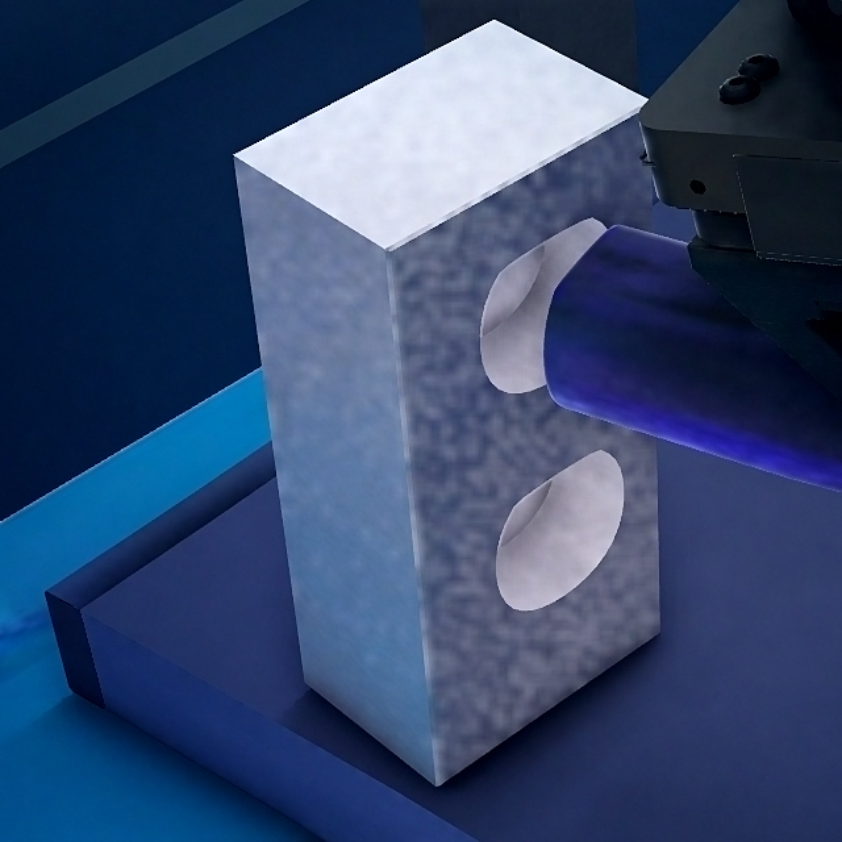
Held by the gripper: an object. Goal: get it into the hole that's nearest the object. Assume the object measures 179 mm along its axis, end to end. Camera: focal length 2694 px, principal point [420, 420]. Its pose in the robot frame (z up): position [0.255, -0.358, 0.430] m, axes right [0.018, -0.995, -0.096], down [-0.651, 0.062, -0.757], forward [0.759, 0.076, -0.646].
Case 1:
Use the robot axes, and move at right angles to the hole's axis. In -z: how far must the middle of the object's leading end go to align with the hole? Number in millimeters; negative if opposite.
-0.5

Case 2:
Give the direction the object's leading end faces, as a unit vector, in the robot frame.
[0.51, 0.86, -0.01]

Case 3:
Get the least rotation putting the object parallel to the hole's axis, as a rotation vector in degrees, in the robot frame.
[0, 0, -17]

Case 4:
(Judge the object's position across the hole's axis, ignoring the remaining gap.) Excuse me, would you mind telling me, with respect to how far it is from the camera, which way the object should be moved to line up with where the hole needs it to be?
Nearer the camera

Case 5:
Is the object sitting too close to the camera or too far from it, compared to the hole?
Too far

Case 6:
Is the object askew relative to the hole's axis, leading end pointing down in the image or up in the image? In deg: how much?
13.4° down

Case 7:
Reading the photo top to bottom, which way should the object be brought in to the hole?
Toward the bottom

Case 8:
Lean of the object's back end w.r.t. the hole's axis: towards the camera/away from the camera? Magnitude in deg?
10.9° away

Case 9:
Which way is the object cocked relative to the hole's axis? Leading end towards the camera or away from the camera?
towards

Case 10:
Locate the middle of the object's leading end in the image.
[586, 314]

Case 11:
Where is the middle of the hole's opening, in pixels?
[550, 305]

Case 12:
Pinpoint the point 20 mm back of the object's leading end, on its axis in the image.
[686, 344]

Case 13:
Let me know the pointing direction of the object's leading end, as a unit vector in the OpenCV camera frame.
[-0.85, -0.27, 0.46]

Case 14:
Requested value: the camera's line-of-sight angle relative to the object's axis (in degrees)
65.6

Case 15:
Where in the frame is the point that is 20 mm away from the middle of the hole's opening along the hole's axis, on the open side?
[628, 353]

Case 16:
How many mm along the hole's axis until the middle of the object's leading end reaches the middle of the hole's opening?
6.2 mm

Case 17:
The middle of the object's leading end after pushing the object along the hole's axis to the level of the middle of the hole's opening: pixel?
[562, 300]
